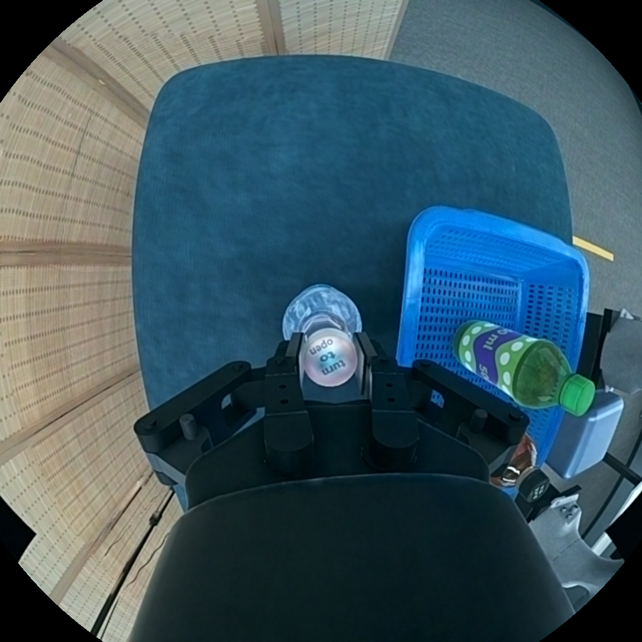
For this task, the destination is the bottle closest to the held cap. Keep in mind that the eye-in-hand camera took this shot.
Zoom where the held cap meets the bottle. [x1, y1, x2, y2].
[270, 300, 390, 420]
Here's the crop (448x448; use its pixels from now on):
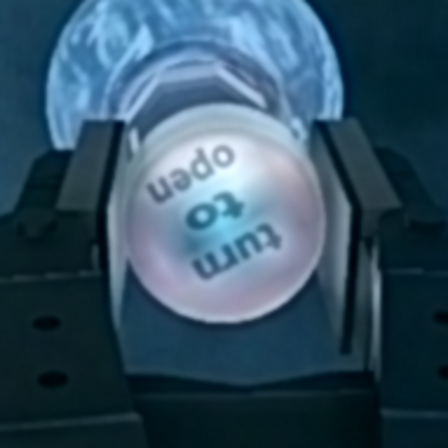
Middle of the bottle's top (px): (198, 151)
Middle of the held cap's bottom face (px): (220, 200)
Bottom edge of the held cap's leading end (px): (219, 292)
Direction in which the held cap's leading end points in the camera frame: [-0.01, -0.13, 0.99]
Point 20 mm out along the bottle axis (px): (201, 184)
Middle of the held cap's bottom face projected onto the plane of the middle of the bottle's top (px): (218, 191)
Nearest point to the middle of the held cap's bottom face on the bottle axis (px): (199, 158)
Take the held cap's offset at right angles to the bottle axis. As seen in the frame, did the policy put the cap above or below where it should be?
Below
